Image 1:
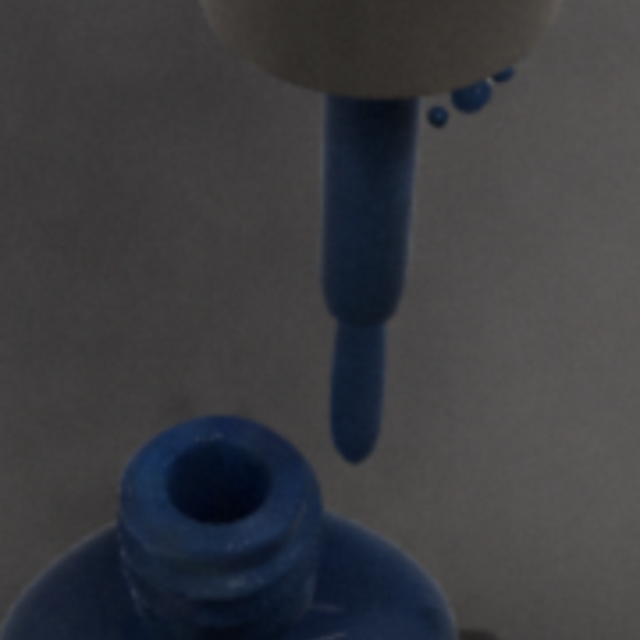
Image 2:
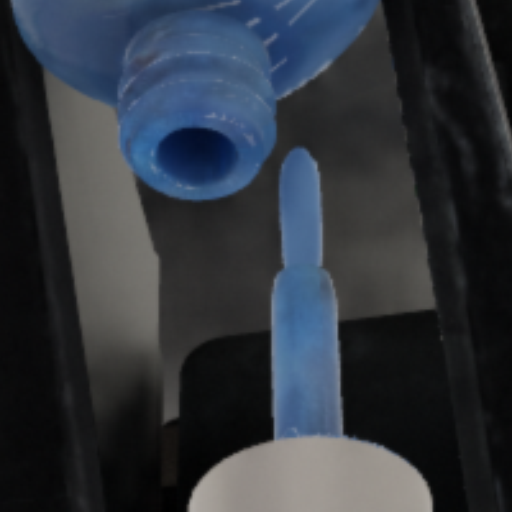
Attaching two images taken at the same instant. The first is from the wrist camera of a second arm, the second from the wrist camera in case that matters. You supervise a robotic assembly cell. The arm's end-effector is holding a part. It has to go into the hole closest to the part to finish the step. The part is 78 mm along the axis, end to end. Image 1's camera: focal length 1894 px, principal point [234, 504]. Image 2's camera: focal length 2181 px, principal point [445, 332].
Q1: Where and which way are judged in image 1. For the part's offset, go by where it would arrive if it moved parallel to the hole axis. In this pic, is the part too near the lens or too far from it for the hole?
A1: Too far
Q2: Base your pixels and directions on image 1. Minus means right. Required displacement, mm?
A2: 8.2 mm
